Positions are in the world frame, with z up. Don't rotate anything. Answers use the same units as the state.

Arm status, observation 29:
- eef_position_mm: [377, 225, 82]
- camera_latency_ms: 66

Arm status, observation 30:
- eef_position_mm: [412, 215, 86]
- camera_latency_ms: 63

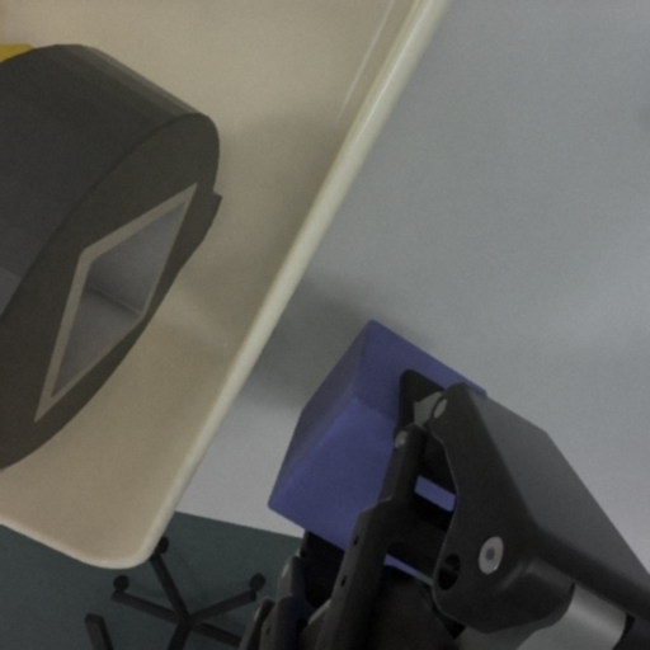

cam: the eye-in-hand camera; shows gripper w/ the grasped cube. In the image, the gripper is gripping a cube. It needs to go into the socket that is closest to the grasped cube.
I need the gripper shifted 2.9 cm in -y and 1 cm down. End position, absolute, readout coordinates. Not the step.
[412, 186, 76]
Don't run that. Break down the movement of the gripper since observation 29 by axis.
[35, -10, 4]
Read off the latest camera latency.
63 ms
